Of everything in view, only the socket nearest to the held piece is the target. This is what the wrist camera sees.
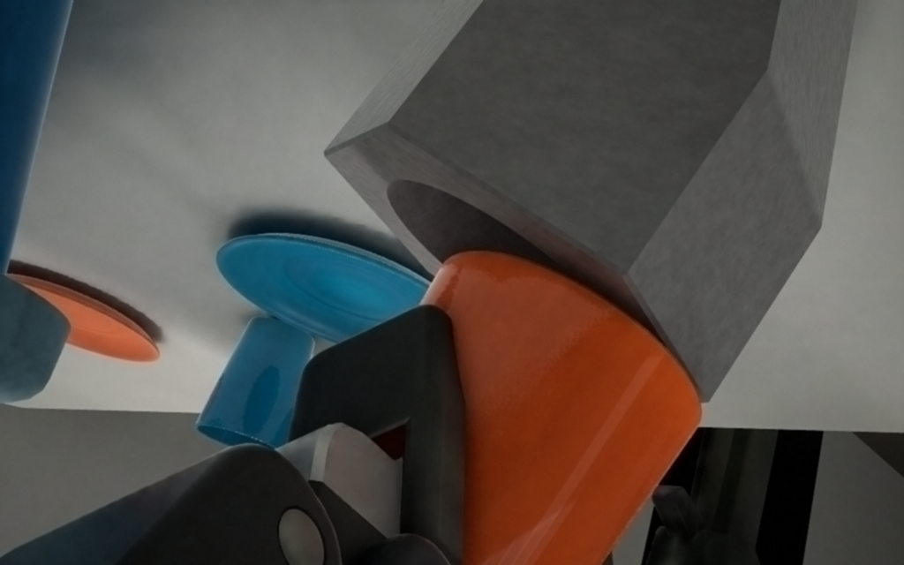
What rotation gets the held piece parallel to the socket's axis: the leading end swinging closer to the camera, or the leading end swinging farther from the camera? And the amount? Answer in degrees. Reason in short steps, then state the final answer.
If it were straight, the held piece would be seen about 78° from end-on
It's seen about 68° from end-on
Its back end leans 78 - 68 = 10° closer to the camera, so its leading end points farther from the camera
=> closer, 10°

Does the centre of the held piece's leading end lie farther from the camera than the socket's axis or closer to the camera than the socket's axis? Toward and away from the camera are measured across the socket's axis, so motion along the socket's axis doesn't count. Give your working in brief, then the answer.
Leading end at (565, 348), socket at (503, 273)
Gap along the axis ≈ 4.6 mm
Pushed straight in, it lands at (583, 321)
Its miss has a component of 6.3 px closer to the camera
Scale that way ≈ 1.73 px/mm
Offset = 6.3 / 1.73 = 3.6 mm
=> closer
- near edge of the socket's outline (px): (521, 235)
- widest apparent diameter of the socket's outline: 292 px
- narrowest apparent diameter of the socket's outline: 71 px
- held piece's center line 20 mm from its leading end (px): (488, 467)
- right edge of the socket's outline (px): (623, 357)
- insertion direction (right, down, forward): [0.58, -0.79, 0.20]
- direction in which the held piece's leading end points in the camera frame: [0.54, -0.76, 0.37]
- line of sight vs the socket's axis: 76°
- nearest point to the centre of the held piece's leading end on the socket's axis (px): (485, 299)
